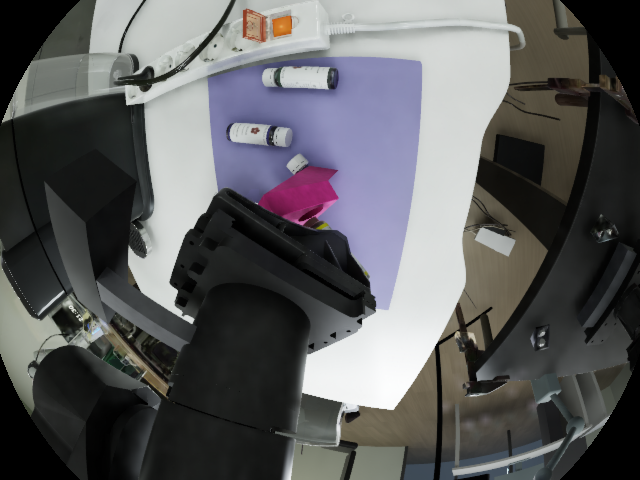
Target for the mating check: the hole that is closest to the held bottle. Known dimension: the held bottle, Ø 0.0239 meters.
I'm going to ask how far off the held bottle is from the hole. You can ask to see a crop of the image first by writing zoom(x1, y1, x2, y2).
zoom(260, 170, 360, 270)
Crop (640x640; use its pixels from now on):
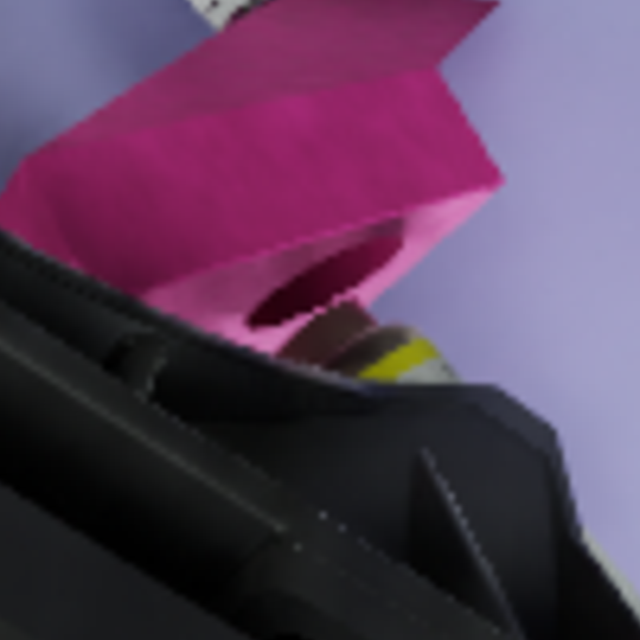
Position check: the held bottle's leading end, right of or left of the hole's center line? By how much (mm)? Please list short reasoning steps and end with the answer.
Leading end at (312,335), hole at (325,283)
Gap along the axis ≈ 6.9 mm
Pushed straight in, it lands at (288,292)
Its miss has a component of 36.7 px left
Scale that way ≈ 7.18 px/mm
Offset = 36.7 / 7.18 = 5.1 mm
Answer: 5.1 mm left
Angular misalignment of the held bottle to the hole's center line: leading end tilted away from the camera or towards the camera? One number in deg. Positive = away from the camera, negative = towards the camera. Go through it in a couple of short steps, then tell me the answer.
If it were straight, the held bottle would be seen about 79° from end-on
It's seen about 76° from end-on
Its back end leans 79 - 76 = 3° towards the camera, so its leading end points away from the camera
Answer: 3
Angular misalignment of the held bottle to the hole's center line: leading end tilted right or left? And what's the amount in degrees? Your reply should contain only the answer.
10° left
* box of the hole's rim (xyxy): [245, 234, 404, 330]
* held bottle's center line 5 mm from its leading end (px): (335,363)
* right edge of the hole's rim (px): (404,239)
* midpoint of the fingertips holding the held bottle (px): (455,465)
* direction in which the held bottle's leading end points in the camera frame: [-0.62, -0.77, 0.16]
